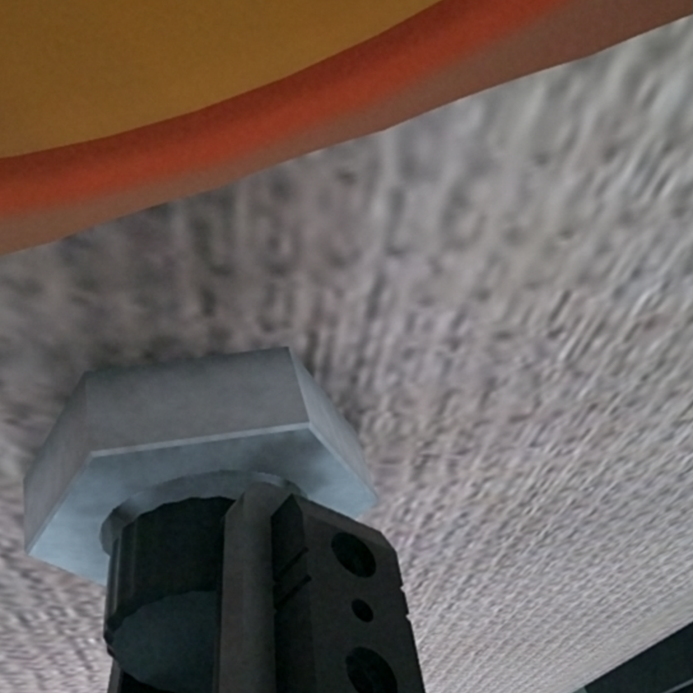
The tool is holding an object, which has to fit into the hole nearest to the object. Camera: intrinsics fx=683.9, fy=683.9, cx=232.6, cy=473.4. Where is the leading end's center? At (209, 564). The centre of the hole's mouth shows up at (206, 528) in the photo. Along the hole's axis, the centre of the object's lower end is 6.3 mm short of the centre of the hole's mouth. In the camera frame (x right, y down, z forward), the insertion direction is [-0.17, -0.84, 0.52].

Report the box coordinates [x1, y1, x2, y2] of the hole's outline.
[98, 470, 310, 573]
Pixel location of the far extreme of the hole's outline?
(213, 570)
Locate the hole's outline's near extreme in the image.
(197, 473)
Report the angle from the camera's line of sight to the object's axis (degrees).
52°
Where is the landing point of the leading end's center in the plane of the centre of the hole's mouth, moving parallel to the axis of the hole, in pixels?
(203, 529)
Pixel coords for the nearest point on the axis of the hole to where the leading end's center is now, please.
(212, 563)
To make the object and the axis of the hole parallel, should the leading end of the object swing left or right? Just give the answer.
Left
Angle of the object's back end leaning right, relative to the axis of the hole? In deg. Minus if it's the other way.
-7
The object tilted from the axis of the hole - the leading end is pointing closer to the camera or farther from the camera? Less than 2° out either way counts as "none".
Farther
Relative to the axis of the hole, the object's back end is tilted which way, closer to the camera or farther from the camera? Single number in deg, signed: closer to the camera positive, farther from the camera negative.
14
